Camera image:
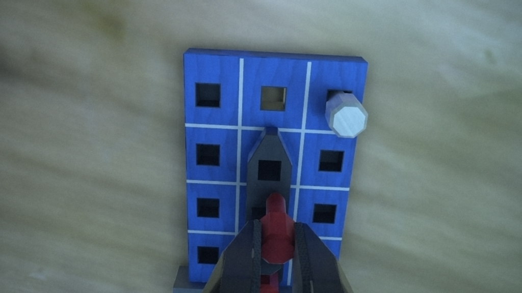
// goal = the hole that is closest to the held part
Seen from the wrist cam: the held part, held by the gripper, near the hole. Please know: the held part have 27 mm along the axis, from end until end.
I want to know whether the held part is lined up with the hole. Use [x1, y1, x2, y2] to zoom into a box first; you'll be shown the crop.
[210, 150, 340, 280]
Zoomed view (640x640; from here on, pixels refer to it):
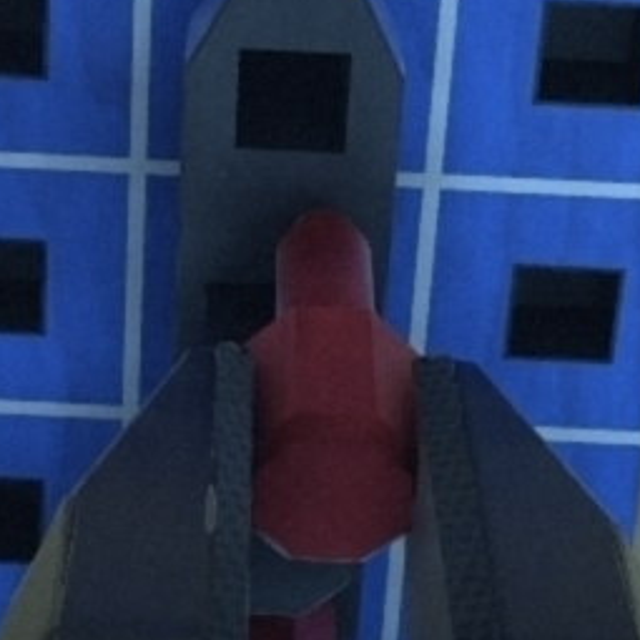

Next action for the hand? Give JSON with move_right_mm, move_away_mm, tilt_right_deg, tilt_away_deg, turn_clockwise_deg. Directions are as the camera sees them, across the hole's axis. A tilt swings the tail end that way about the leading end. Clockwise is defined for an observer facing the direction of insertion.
{"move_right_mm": -1.9, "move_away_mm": -9.3, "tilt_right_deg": 0, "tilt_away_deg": -4, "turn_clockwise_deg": 0}
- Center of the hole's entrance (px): (292, 101)
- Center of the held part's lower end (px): (322, 232)
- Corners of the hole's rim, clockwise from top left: (238, 47), (352, 53), (345, 154), (233, 148)
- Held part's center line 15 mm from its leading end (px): (327, 368)
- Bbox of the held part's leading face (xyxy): [284, 200, 360, 263]
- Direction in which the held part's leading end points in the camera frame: [0.01, -0.46, 0.89]
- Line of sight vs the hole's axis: 26.5°
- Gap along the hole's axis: 1.5 mm
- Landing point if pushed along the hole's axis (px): (322, 220)
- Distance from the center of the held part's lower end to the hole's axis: 9.5 mm
